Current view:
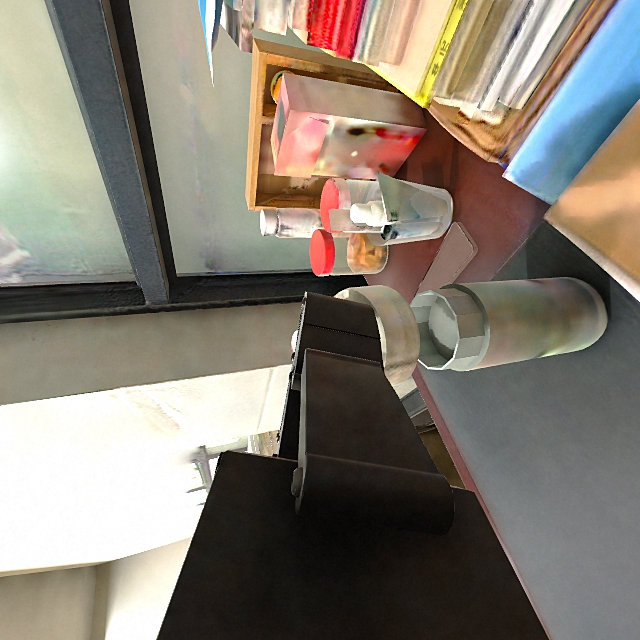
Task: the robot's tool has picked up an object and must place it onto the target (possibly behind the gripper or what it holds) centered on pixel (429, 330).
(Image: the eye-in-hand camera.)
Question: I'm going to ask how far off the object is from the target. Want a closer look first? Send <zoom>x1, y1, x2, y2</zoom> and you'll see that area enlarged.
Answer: <zoom>330, 270, 530, 470</zoom>
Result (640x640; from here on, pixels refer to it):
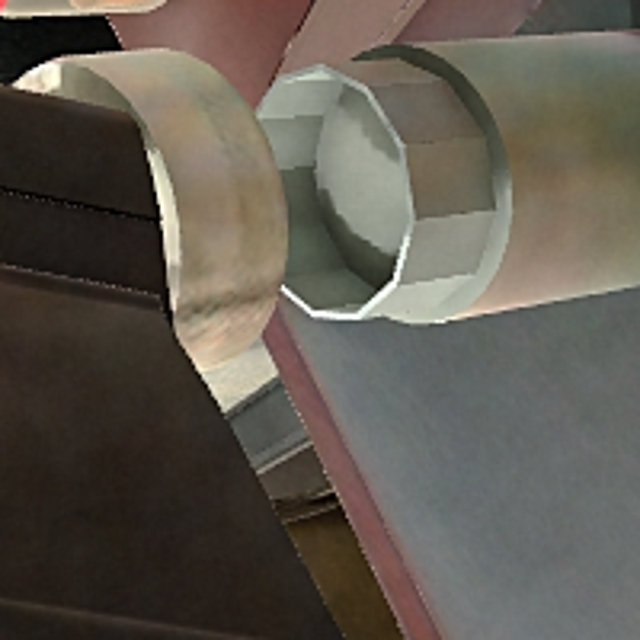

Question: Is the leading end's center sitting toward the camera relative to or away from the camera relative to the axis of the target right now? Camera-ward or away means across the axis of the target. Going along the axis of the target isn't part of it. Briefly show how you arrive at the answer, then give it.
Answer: Leading end at (159, 210), target at (317, 193)
Gap along the axis ≈ 44.0 mm
Pushed straight on, it lands at (347, 188)
Its miss has a component of 31.0 px toward the camera
Scale that way ≈ 3.21 px/mm
Offset = 31.0 / 3.21 = 9.7 mm
Answer: toward

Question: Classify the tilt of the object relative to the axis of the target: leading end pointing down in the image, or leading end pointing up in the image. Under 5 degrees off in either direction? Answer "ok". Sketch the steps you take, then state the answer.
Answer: Leading end at (159, 210)
10 mm back along its center line: (119, 217)
If it were straight, that would be at (113, 216)
The difference has a component of 2.0 px down in the image
At about 5.41 px/mm, that's 2.0 / 5.41 = 0.4 mm
Its tail end leans asin(0.4 / 10) = 2° that way, so its leading end points up in the image
Answer: ok

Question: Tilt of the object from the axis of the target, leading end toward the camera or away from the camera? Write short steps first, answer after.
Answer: If it were straight, the object would be seen about 60° from end-on
It's seen about 48° from end-on
Its tail end leans 60 - 48 = 12° toward the camera, so its leading end points away from the camera
Answer: away
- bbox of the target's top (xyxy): [241, 65, 413, 320]
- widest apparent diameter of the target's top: 257 px
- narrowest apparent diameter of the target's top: 168 px
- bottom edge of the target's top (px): (335, 321)
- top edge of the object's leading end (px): (134, 51)
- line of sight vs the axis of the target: 52 degrees
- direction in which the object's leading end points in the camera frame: [0.85, -0.10, 0.52]
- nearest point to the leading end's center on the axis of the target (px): (135, 215)
